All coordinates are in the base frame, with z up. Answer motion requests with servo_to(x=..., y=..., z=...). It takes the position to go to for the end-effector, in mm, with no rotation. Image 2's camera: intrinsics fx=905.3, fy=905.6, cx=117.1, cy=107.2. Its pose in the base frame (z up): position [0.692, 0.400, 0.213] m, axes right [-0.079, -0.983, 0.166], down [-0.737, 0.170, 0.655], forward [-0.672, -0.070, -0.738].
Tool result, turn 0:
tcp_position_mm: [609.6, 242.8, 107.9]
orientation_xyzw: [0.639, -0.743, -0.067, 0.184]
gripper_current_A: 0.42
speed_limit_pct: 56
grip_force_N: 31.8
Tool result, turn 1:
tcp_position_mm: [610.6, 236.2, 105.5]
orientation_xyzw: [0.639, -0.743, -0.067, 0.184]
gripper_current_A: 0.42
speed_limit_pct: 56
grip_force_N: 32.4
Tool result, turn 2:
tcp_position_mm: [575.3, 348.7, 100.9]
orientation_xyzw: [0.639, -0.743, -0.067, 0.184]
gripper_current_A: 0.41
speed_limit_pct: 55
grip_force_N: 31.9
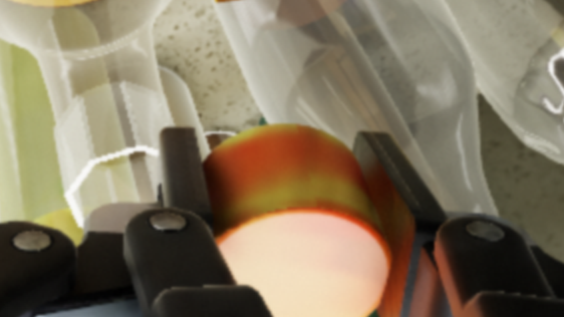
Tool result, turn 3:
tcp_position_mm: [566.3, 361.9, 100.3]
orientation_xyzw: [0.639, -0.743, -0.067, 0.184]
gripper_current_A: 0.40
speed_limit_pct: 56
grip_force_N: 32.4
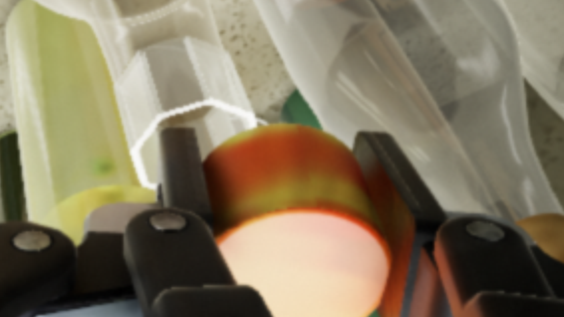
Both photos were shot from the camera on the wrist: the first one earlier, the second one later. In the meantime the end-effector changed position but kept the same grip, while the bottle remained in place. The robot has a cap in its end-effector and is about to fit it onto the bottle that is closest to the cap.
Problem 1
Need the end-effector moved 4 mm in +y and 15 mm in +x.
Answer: servo_to(x=581.3, y=365.9, z=100.3)
